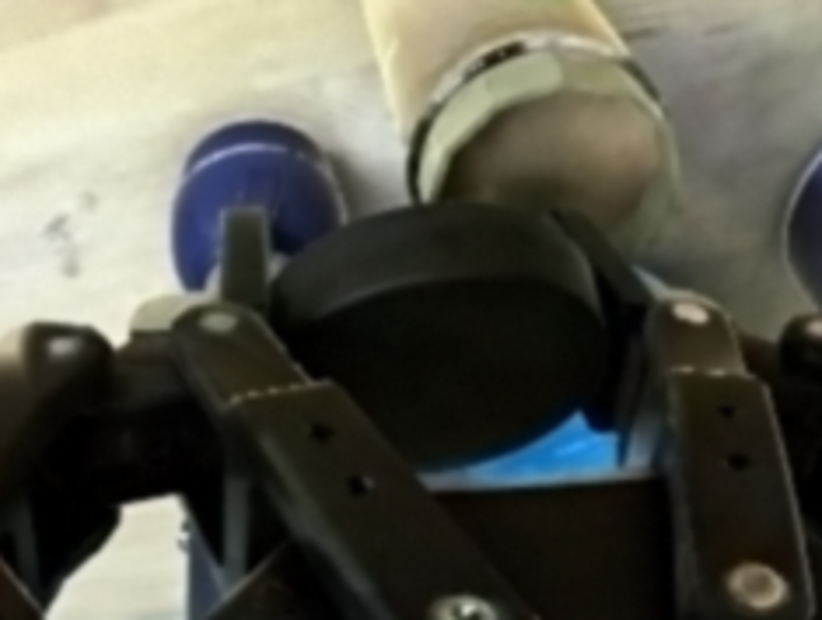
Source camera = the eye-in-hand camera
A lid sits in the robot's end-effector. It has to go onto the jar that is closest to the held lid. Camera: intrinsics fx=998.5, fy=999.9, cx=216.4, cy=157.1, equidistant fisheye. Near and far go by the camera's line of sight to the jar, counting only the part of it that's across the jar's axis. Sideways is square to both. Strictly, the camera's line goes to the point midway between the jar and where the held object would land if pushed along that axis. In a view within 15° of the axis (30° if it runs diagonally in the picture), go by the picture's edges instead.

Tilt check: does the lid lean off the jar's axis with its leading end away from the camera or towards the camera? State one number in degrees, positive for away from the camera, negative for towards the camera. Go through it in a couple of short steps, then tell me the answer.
Leading end at (426, 317)
10 mm back along its center line: (434, 372)
If it were straight, that would be at (435, 365)
The difference has a component of 7.9 px away from the camera
At about 4.92 px/mm, that's 7.9 / 4.92 = 1.6 mm
Its tail end leans asin(1.6 / 10) = 9° that way, so its leading end points towards the camera
So: -9

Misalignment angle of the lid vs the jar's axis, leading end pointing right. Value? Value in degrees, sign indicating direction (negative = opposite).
3

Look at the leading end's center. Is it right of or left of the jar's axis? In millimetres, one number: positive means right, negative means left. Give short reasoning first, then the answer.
Leading end at (426, 317), jar at (557, 198)
Gap along the axis ≈ 20.8 mm
Pushed straight on, it lands at (410, 232)
Its miss has a component of 150.9 px left
Scale that way ≈ 6.06 px/mm
Offset = 150.9 / 6.06 = 24.9 mm
So: -24.9
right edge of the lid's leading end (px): (591, 274)
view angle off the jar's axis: 39°
